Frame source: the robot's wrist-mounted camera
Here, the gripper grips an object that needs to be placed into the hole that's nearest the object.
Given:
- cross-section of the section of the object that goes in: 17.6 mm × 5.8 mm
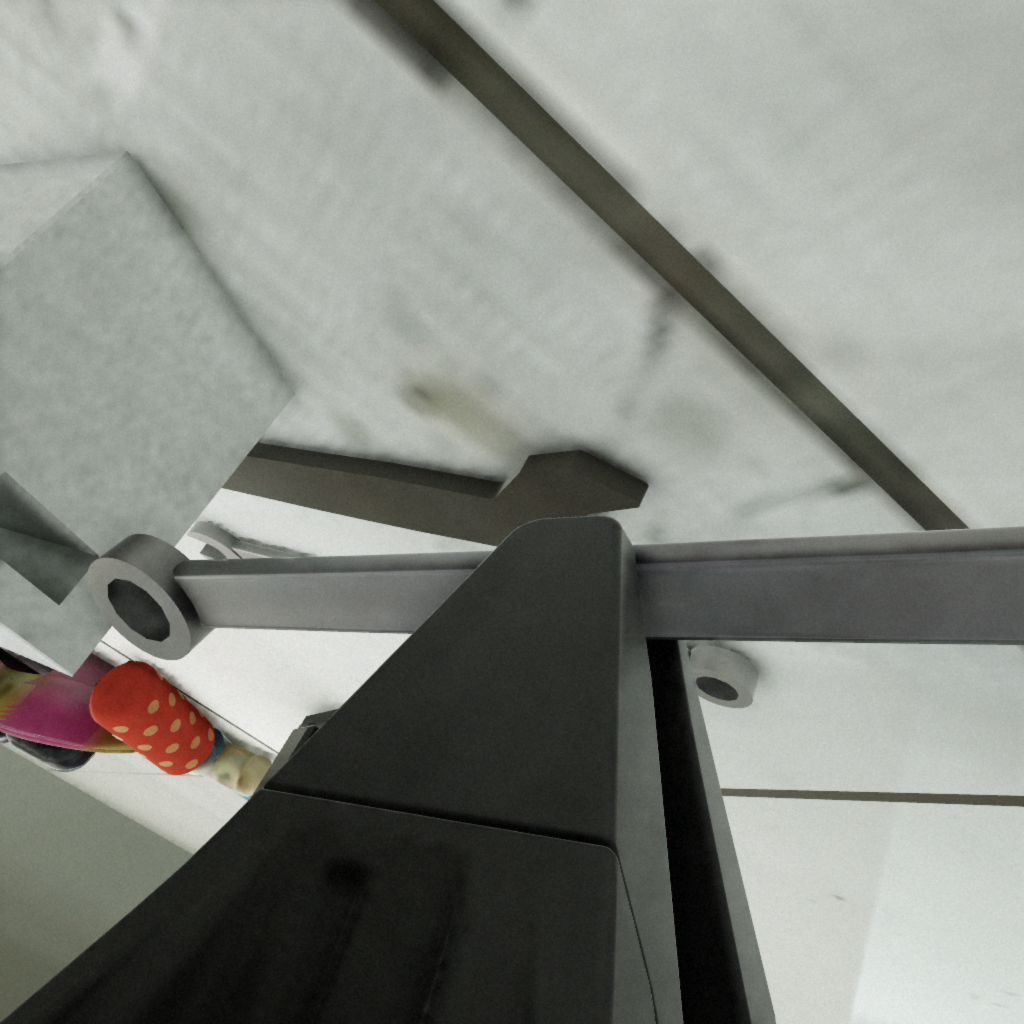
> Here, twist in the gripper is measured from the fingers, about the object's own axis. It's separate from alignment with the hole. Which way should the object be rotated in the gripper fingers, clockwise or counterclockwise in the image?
Counterclockwise
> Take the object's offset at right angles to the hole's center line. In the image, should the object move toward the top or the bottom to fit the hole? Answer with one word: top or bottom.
top
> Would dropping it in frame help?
No
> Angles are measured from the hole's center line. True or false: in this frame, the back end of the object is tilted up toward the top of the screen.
True
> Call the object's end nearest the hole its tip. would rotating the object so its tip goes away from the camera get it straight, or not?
no
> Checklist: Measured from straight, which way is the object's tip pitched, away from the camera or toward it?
The tip is pitched 5° away from the camera.
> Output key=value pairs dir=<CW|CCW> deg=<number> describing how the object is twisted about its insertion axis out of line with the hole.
dir=CW deg=18
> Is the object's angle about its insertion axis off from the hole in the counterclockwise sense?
No.
